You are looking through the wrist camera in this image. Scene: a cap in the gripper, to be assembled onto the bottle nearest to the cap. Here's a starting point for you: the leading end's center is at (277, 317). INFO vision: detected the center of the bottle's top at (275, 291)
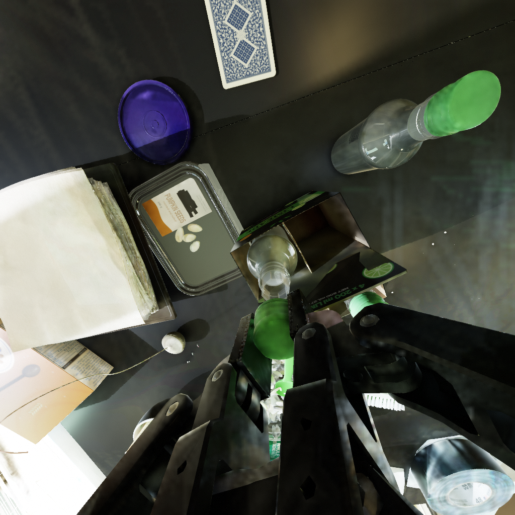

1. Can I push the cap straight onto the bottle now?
No. Swing the cap's rear end 4 degrees toward the viewer, pivoting on its leading end. Then push it straight on.
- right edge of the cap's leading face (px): (300, 315)
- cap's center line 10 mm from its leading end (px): (278, 330)
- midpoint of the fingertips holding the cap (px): (279, 316)
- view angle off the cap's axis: 39 degrees
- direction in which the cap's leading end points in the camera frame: [0.02, -0.38, 0.92]
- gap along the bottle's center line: 30.2 mm
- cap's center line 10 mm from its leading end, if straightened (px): (278, 328)
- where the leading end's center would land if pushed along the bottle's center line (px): (274, 291)
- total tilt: 4 degrees
